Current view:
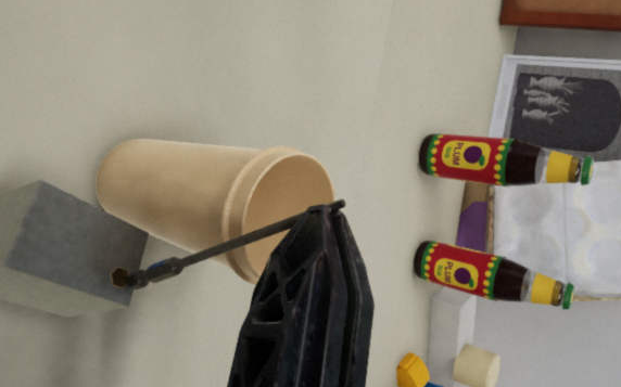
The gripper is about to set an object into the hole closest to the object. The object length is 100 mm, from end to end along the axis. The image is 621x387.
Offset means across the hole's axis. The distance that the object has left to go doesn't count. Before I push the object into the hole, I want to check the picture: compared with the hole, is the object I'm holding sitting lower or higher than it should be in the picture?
lower
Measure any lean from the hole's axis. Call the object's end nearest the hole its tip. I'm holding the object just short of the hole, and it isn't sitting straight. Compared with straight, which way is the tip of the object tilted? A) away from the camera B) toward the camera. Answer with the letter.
A
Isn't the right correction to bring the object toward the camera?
Yes
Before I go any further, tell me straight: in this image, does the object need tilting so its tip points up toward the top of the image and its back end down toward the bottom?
Yes
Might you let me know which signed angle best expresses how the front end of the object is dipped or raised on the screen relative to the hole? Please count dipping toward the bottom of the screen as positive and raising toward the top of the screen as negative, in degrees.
+6°
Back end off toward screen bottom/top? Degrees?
Toward screen top, 6°
